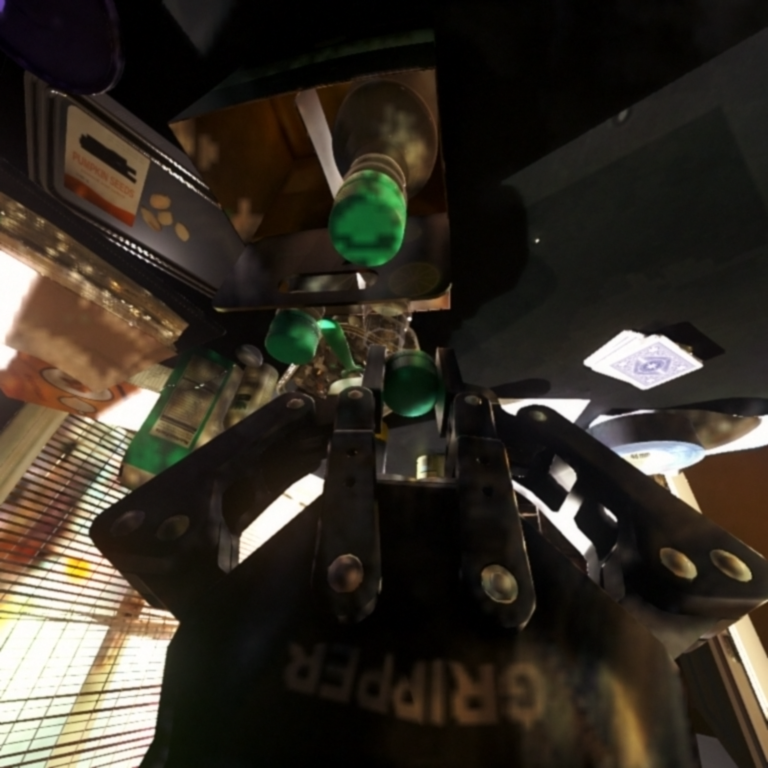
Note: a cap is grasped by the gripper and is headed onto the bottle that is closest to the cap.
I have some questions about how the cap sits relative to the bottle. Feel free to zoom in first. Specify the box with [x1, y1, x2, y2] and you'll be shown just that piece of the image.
[350, 280, 530, 460]
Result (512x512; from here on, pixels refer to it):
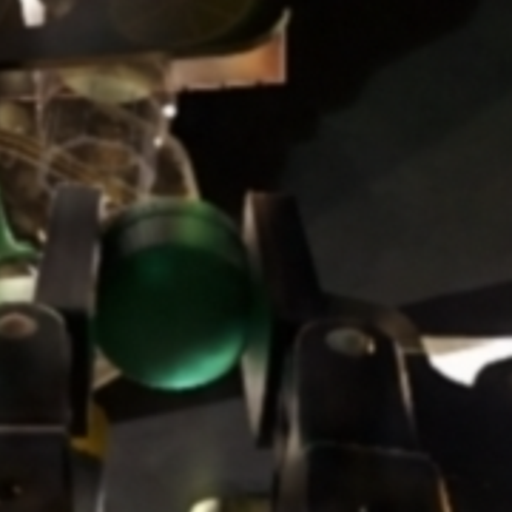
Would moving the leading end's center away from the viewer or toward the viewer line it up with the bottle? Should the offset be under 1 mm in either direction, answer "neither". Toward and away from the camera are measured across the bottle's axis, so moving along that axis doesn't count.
toward
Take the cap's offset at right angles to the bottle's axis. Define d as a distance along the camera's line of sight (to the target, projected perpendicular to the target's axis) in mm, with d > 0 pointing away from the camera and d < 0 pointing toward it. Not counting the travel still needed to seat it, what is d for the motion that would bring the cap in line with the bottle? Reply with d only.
-2
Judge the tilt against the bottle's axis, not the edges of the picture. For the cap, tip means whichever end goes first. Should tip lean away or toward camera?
toward
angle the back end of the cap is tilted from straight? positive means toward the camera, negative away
+25°
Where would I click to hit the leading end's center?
(171, 265)
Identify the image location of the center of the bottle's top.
(94, 178)
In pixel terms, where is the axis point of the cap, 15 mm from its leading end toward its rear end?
(172, 313)
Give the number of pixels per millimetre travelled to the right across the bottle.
5.8
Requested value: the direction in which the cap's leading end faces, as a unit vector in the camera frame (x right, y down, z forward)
[0.06, -0.51, 0.86]
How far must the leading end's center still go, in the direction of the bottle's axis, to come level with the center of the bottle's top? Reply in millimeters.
15 mm
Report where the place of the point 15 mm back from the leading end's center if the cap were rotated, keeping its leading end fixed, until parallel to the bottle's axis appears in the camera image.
(166, 343)
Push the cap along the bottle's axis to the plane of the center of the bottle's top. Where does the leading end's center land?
(175, 194)
